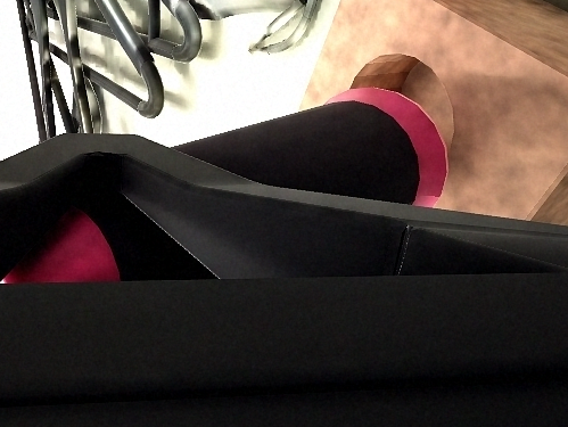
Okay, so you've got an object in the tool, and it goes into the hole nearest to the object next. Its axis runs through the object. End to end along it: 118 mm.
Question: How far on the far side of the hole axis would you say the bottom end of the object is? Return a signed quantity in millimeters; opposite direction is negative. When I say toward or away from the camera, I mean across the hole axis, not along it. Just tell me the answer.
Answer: -8.8
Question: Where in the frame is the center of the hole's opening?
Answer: (393, 120)
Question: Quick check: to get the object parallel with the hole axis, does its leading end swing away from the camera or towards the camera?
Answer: towards
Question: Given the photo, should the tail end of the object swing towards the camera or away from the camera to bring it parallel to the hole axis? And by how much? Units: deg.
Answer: away, 18°
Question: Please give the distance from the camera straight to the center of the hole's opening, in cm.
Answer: 18.9 cm
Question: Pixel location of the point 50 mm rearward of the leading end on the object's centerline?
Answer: (271, 203)
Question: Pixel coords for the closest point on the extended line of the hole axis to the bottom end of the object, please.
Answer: (343, 127)
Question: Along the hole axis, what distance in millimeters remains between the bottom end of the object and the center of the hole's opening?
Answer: 20.6 mm
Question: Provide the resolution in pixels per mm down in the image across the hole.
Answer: 3.2
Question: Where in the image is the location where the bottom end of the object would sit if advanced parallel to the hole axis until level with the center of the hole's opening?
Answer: (424, 148)
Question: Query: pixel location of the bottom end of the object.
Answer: (373, 158)
